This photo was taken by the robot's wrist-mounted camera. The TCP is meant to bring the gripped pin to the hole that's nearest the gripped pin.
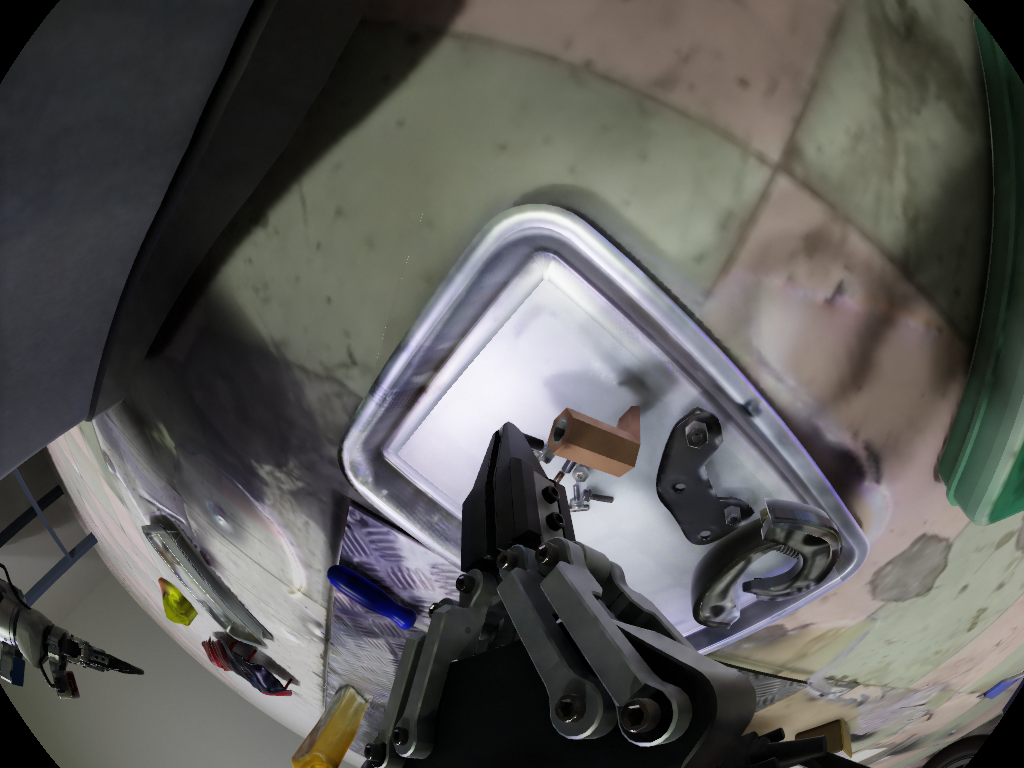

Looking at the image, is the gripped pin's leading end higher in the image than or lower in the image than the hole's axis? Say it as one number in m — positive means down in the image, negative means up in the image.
0.0084
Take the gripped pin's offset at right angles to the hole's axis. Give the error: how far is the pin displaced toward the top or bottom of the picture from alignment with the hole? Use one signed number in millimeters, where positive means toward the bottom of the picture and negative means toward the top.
+8.4 mm
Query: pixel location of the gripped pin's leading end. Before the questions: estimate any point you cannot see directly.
(541, 445)
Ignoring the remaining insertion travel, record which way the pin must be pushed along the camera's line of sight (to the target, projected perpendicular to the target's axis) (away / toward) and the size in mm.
Toward, 4.7 mm
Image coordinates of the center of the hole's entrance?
(559, 430)
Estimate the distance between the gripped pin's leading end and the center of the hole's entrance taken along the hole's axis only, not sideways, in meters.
0.0032
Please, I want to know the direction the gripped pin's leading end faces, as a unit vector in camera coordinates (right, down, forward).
[0.79, 0.36, 0.49]
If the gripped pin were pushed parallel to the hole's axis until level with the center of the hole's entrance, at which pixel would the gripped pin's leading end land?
(547, 448)
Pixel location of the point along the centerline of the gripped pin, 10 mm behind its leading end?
(521, 438)
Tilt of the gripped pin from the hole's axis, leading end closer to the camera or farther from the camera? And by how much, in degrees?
13° farther
